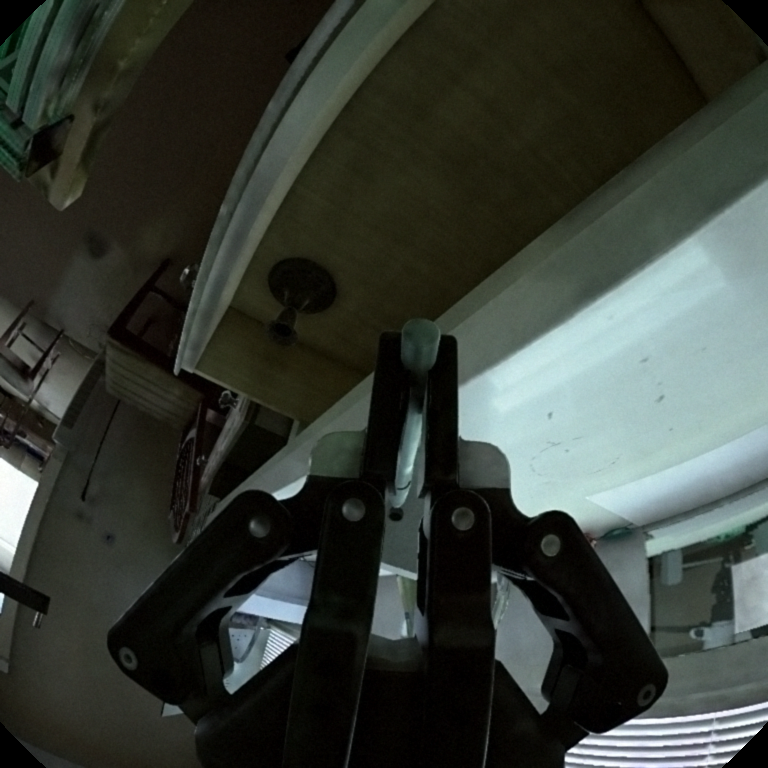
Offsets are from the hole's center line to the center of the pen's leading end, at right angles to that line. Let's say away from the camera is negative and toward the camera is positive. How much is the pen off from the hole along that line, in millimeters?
-2.8 mm
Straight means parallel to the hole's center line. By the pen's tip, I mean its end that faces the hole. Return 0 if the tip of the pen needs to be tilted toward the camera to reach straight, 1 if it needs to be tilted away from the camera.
0
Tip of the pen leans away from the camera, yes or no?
Yes
